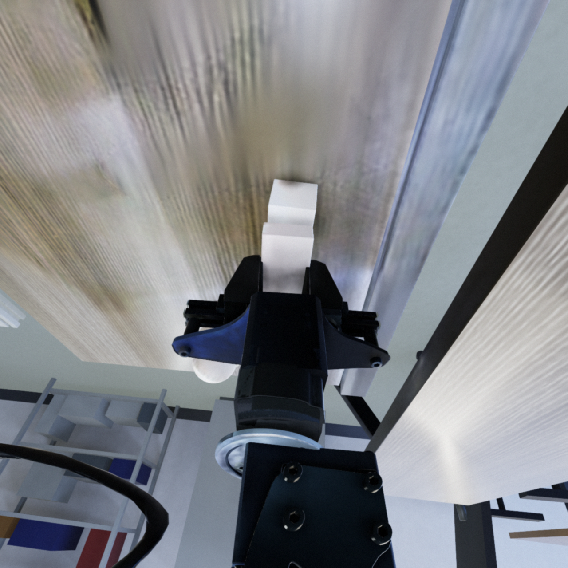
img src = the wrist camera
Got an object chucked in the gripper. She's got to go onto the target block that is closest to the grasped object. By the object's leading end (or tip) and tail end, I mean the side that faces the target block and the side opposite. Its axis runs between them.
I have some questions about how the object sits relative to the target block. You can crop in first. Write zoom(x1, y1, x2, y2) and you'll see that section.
zoom(220, 170, 380, 330)
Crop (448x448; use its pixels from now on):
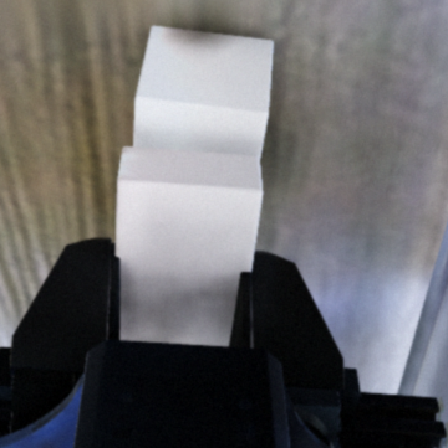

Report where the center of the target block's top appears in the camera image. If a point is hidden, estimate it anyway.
(190, 204)

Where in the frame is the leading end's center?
(181, 264)

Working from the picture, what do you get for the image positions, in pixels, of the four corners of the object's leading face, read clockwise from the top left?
(122, 144), (259, 154), (231, 363), (116, 356)

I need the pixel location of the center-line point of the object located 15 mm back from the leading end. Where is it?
(180, 303)

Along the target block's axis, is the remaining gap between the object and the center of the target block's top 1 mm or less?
no

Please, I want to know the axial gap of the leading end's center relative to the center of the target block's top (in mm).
20 mm

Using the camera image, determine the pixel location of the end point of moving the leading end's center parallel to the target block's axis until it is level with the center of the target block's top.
(190, 205)

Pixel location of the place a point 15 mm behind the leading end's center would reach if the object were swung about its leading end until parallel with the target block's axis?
(174, 313)

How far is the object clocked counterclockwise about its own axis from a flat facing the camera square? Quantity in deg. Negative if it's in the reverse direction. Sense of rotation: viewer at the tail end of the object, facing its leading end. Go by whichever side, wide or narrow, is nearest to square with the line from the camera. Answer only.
-2

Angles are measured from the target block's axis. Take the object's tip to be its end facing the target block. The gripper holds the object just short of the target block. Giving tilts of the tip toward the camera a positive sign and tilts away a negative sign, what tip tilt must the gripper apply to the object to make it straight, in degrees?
+12°

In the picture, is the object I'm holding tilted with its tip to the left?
Yes

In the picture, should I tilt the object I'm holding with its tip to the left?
No

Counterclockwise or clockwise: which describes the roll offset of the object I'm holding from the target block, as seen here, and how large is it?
Counterclockwise, 2°.

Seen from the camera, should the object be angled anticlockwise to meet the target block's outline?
No

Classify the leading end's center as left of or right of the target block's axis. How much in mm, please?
0 mm
